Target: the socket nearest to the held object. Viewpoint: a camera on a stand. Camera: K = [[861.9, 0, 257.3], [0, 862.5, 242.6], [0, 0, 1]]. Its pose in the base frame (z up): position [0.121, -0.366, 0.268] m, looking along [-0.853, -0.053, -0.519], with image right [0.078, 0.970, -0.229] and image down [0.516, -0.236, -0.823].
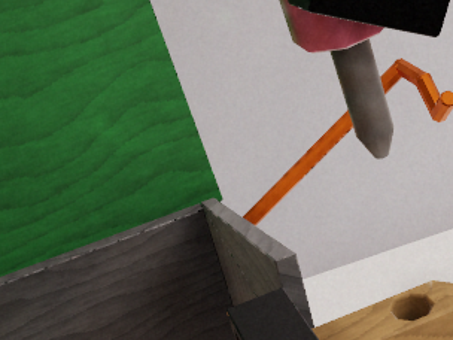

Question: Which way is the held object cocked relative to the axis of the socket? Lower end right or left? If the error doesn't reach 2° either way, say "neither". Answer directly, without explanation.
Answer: Right

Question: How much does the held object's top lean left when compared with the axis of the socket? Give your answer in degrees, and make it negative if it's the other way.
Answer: 6
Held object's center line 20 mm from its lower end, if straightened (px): [358, 21]
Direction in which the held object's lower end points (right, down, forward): [0.32, 0.81, 0.49]
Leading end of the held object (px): [382, 156]
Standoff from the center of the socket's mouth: 2.7 cm

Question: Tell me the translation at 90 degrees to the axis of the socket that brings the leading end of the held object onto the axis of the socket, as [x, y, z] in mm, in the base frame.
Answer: [0.5, 0.3, 0.0]

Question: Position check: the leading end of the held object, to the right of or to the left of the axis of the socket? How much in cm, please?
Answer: 0.0 cm

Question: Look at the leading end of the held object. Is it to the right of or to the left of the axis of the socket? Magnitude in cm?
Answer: 0.0 cm
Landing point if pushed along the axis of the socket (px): [408, 305]
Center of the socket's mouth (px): [411, 306]

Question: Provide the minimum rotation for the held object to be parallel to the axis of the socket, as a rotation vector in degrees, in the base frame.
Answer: [-6, 1, 0]
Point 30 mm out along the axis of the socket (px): [382, 138]
